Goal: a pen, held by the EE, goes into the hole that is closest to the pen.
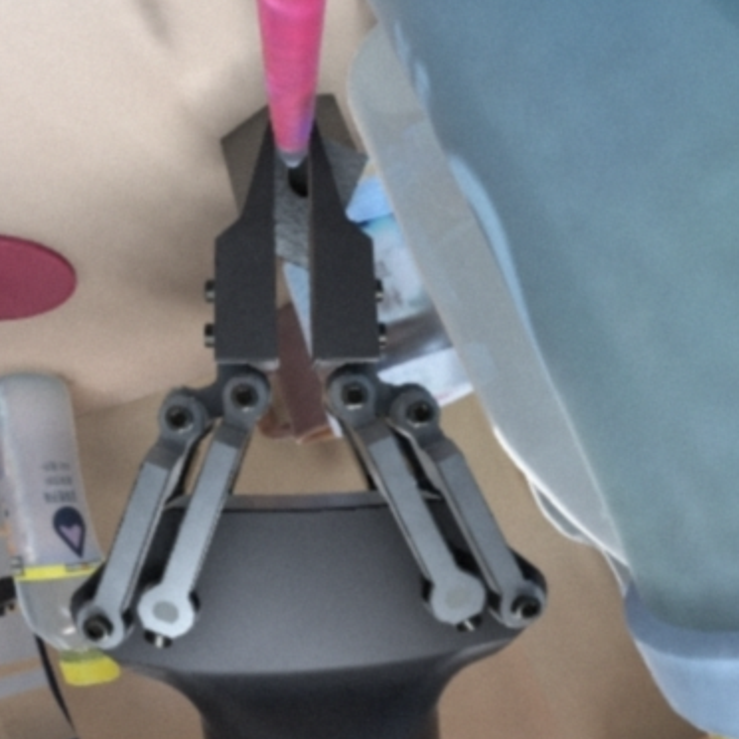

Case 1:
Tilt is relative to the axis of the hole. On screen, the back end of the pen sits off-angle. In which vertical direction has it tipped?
Up

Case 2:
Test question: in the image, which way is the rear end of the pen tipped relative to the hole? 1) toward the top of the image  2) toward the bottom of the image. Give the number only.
1

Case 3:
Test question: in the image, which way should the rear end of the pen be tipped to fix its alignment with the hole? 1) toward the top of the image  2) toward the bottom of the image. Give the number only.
2

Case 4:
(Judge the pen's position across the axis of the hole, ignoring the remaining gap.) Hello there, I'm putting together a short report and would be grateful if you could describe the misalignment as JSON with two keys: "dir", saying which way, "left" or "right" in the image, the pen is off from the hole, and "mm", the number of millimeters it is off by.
{"dir": "left", "mm": 5}

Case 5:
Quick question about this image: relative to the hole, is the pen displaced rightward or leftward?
It's displaced leftward.

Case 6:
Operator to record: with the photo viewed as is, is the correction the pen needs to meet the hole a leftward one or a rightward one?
Rightward

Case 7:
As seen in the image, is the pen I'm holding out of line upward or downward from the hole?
upward
